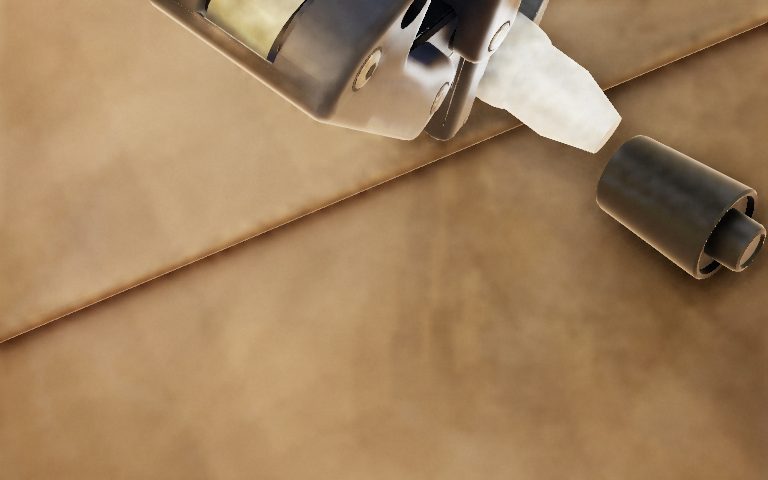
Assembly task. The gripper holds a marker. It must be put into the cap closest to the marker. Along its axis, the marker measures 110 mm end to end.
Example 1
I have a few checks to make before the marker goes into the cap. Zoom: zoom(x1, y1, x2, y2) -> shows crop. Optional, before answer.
zoom(510, 20, 720, 230)
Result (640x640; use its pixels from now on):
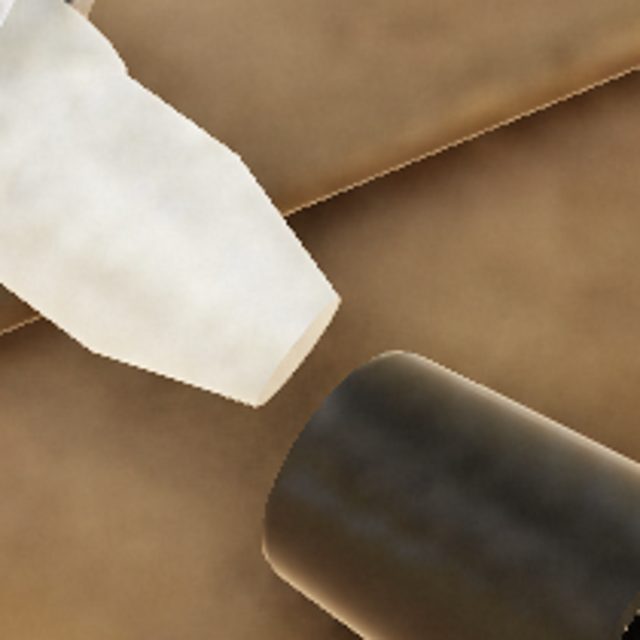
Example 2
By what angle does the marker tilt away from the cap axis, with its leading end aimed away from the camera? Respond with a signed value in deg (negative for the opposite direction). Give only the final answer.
16.8
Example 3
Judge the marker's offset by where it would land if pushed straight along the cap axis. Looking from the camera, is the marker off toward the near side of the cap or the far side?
Near side
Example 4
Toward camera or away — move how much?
3 mm away from the camera.
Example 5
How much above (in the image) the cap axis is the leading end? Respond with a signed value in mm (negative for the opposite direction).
4
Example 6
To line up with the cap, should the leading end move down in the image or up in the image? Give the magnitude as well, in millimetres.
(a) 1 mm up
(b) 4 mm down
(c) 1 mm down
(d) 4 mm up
b
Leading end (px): (298, 352)
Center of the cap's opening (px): (344, 462)
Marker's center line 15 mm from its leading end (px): (98, 205)
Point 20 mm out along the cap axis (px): (88, 306)
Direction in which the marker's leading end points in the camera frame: [0.77, 0.61, -0.21]
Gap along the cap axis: 5 mm
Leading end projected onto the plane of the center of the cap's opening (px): (366, 393)
